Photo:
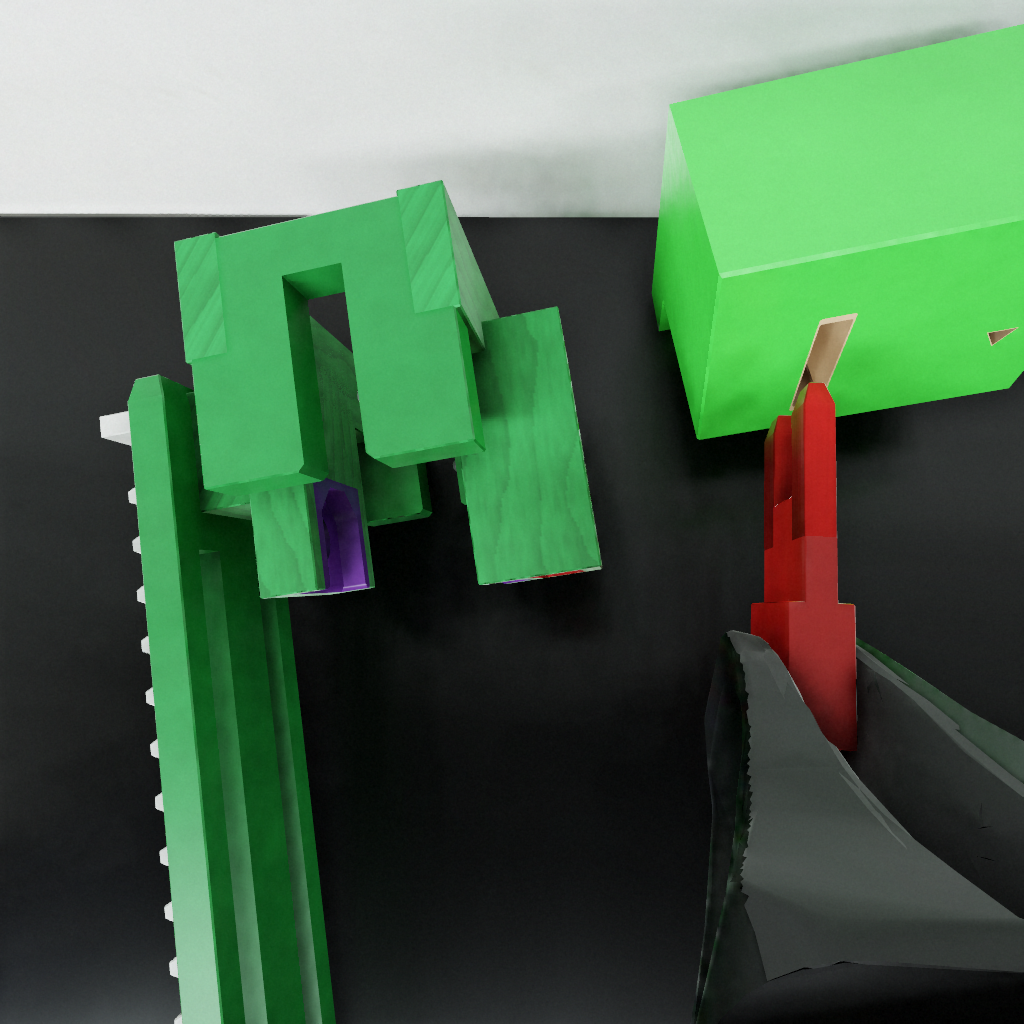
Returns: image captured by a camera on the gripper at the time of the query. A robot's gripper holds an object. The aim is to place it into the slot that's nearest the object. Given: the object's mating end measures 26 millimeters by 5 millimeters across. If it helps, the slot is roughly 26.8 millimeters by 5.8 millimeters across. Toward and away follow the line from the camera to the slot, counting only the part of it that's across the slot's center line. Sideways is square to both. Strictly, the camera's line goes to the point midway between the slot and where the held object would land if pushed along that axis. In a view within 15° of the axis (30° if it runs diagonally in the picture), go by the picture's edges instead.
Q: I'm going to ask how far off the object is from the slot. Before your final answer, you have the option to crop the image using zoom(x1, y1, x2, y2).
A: zoom(464, 200, 1024, 760)
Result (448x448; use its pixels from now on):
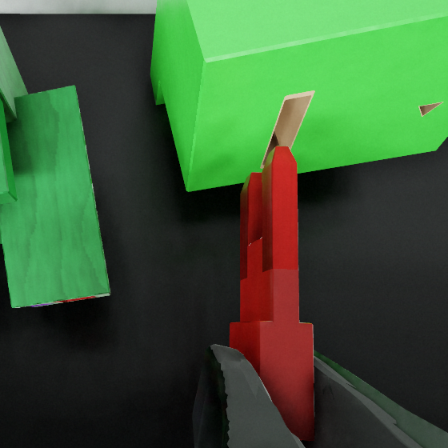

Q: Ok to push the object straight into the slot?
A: Not yet. Swing the object's tail end 16° to the right and 11° toward the viewer, pivoting on its leading end. Roll it 3° anticlockwise, as seen from its tail end. Shift the object 5.8 mm to the right and 9.3 mm away from the viewer. Then push it straight in.

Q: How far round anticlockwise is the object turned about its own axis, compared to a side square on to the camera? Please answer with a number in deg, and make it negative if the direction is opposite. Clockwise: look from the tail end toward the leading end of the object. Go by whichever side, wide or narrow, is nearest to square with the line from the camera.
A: -16
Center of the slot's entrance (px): (284, 133)
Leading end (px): (265, 162)
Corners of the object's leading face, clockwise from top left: (274, 144), (292, 144), (258, 177), (243, 177)
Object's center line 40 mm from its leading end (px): (266, 341)
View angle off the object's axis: 73°
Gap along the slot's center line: 11.2 mm
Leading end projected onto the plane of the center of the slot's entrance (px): (252, 123)
